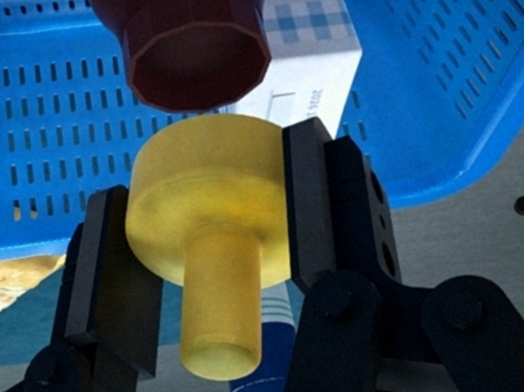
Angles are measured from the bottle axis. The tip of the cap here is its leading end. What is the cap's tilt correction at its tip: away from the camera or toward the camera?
The tip needs 13.4° toward the camera.
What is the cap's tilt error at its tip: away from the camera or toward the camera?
The tip is off by 13.4° away from the camera.
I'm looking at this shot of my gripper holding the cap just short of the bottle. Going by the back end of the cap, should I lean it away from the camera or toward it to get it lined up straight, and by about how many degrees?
Away from the camera, 13.4°
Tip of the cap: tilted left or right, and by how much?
Right by 9.4°
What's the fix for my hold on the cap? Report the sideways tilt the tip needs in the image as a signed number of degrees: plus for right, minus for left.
-9.4°
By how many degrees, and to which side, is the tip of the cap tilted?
9.4° to the right
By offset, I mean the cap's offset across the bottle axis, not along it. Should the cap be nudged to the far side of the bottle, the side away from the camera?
No
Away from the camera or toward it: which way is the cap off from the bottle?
away
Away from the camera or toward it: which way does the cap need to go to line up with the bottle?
toward
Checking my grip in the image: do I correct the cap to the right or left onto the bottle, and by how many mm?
Left, 1 mm
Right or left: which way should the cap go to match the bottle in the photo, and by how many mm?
Left, 1 mm
